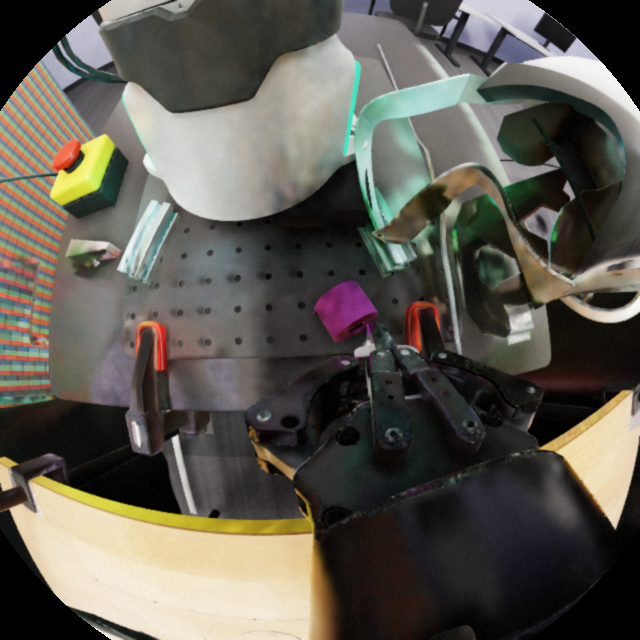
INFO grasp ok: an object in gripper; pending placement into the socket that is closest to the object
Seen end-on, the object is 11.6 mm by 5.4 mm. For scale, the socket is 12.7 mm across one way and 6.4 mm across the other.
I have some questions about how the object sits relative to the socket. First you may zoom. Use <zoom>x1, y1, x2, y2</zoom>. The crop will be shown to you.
<zoom>300, 280, 400, 380</zoom>
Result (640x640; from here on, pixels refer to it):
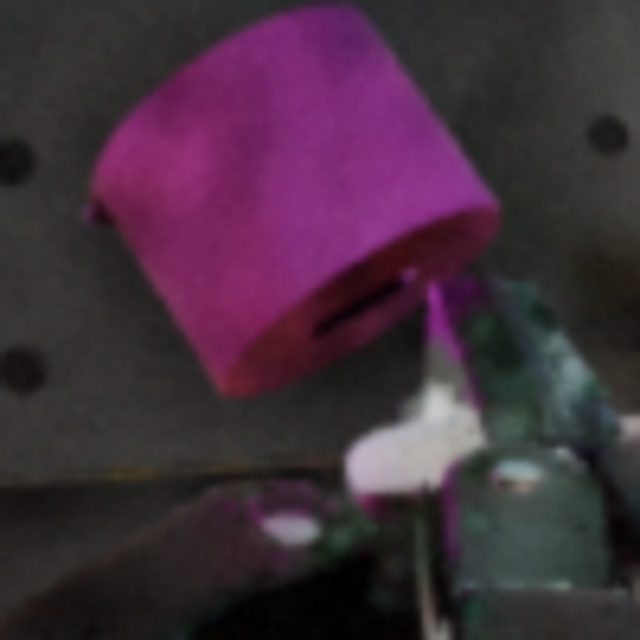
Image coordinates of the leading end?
[418, 390]
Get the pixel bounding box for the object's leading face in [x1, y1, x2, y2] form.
[376, 360, 460, 419]
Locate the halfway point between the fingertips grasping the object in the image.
[472, 363]
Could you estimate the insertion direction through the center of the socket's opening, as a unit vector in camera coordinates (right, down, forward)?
[-0.50, -0.81, 0.32]
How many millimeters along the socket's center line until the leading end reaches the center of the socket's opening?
10.6 mm
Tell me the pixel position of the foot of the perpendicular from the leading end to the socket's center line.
[416, 386]
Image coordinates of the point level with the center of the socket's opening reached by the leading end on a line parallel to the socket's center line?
[365, 309]
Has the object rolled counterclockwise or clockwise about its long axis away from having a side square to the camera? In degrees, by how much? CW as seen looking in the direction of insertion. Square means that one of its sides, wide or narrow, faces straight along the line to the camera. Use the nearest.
Unclear from this view: probably between 36° clockwise and 9° clockwise. A closer look or another angle would help.
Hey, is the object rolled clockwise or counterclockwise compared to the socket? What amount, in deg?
Can't tell exactly from this view: probably between 12° clockwise and 16° counterclockwise. A closer look or another angle would help.
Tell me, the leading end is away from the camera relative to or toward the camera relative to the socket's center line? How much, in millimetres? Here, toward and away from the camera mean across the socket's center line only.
Unclear from this view: somewhere between 0.0 mm and 13.0 mm away. I'd look again from closer, or from another side.
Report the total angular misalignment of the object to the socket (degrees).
1
